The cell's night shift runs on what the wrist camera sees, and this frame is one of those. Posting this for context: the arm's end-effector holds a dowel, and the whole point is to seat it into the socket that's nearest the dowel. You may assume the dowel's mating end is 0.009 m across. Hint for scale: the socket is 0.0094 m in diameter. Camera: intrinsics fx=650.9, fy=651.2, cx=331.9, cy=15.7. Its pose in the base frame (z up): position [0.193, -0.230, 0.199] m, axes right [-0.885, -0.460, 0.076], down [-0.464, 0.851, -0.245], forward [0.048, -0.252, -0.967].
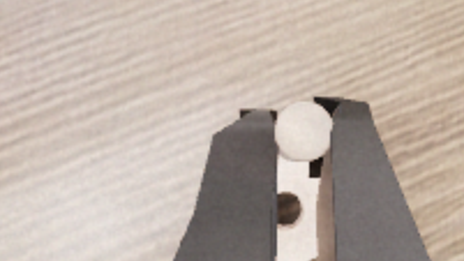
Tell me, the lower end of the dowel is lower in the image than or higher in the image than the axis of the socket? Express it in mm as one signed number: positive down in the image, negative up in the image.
-16.4
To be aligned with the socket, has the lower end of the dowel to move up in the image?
no
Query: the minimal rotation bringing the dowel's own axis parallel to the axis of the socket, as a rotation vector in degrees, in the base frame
[1, 1, 0]
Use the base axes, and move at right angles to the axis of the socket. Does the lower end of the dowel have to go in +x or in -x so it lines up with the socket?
-x
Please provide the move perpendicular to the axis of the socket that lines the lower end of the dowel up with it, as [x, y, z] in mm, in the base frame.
[-6.4, 15.1, 0.0]
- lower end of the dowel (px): [293, 141]
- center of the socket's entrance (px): [285, 210]
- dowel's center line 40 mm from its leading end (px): [300, 130]
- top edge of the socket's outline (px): [285, 191]
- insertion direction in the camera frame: [-0.08, 0.24, 0.97]
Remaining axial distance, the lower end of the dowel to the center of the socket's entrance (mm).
Can't tell exactly from nearly end-on: roughly 29 to 49 mm. A side view would help.
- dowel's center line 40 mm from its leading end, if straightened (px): [298, 126]
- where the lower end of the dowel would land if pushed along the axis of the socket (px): [291, 148]
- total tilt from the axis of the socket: 1°
